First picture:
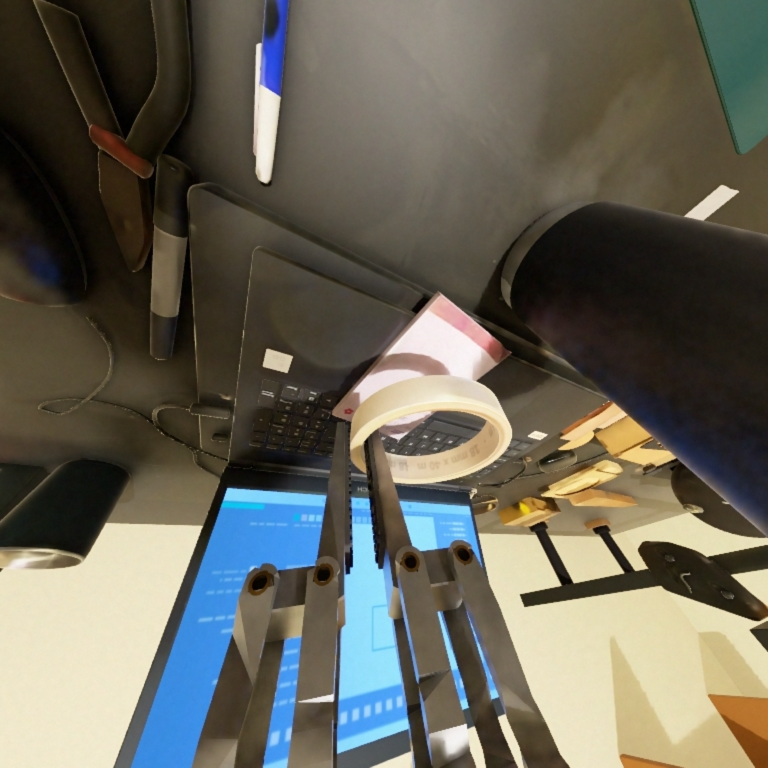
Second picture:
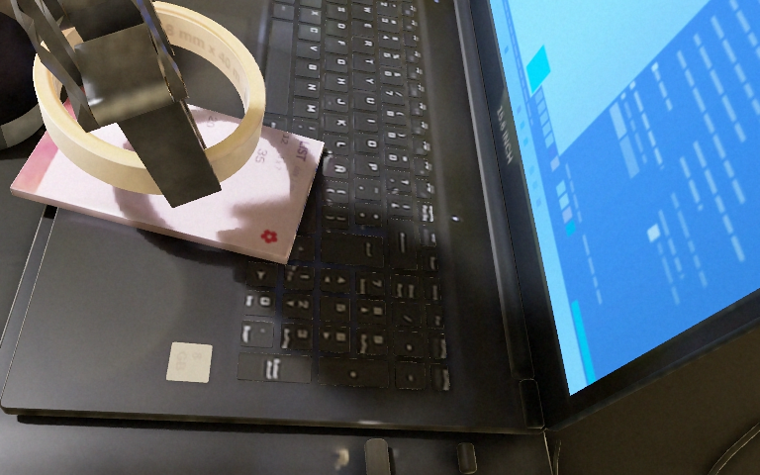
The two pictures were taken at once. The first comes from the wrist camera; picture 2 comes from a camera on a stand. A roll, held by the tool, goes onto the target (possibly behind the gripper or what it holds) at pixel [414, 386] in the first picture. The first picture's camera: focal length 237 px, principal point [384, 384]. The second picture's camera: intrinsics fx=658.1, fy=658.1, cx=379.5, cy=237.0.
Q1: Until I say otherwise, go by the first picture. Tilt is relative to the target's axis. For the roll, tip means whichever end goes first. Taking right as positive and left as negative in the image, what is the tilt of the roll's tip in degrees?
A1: 5.1°
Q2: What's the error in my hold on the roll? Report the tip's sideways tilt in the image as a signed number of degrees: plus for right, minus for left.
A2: 5.1°
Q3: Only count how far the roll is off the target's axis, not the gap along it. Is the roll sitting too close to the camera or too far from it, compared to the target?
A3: Too close
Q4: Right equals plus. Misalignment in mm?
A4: -2 mm
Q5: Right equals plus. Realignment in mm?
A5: 2 mm
